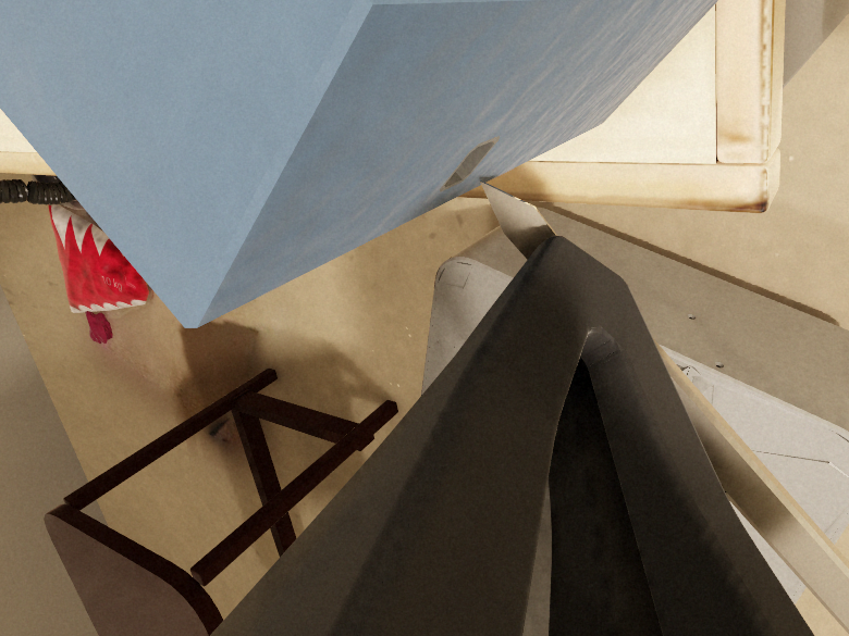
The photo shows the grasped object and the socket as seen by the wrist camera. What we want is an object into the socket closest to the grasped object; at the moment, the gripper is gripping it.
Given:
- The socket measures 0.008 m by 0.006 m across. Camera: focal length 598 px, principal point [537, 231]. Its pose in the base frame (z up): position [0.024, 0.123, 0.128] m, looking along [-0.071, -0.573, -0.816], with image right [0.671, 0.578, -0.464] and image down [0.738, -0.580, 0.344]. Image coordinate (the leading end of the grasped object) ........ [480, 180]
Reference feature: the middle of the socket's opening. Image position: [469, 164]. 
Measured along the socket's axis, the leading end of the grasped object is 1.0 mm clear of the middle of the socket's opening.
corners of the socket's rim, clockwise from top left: [473, 148], [498, 138], [466, 177], [441, 189]
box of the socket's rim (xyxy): [441, 138, 498, 189]
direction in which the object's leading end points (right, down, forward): [-0.66, -0.75, -0.10]
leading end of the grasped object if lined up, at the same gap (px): [474, 169]
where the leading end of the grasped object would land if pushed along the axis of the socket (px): [476, 175]
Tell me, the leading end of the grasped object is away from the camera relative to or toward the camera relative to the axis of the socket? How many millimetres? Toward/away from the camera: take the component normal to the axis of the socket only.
away, 7.9 mm
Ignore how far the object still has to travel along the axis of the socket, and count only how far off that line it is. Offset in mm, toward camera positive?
-7.9 mm
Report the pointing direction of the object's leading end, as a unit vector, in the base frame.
[-0.99, 0.11, 0.13]
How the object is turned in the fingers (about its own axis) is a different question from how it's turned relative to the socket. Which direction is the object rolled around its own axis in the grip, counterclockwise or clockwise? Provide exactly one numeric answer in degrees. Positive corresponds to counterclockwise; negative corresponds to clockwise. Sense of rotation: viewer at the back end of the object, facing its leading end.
-20
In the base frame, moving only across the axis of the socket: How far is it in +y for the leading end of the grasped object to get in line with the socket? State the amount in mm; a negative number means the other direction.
4.9
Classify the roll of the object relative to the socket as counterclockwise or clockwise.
clockwise
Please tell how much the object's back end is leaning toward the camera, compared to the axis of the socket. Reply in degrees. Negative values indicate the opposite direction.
-10
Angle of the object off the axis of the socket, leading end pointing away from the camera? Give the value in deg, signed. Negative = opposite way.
-10
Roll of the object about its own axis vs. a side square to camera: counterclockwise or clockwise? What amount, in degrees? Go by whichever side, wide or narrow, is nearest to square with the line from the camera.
counterclockwise, 16°
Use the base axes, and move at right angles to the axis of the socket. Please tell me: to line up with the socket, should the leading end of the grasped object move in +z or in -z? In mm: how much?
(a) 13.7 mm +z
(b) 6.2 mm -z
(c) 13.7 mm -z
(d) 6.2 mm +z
d
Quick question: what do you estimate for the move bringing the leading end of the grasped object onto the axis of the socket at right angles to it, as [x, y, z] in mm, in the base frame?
[0.0, 4.9, 6.2]
